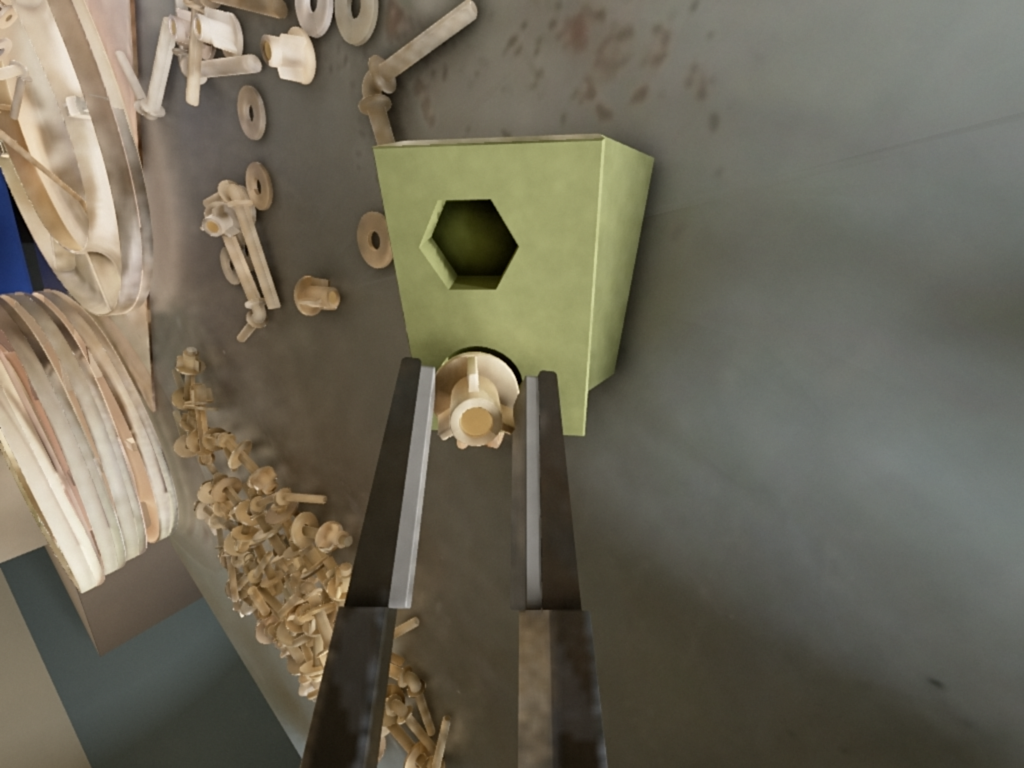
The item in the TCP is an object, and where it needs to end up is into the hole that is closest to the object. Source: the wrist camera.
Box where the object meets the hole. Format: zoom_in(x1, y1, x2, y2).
zoom_in(390, 260, 600, 470)
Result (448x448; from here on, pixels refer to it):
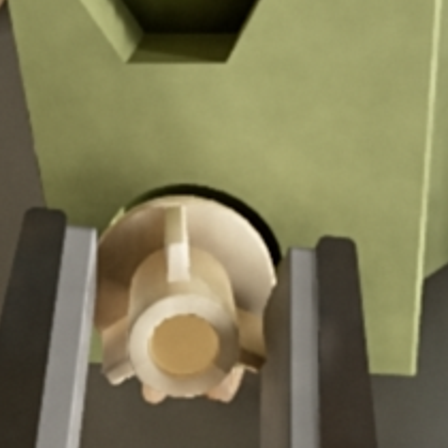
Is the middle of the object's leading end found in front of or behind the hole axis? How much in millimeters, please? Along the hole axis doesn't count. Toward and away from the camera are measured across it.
In front, 2 mm
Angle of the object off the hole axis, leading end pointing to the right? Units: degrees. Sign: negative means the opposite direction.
-8
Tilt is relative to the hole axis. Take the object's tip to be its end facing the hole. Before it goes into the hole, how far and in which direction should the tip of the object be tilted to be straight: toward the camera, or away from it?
15° toward the camera
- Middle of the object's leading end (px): [180, 285]
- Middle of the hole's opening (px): [193, 264]
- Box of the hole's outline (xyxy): [104, 183, 283, 336]
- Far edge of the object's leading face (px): [157, 366]
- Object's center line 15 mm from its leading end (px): [182, 333]
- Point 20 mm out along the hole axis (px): [165, 354]
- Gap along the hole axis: 9 mm
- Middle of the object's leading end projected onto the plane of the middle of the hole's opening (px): [192, 249]
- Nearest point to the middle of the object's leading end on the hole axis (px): [182, 300]
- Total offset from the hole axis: 2 mm
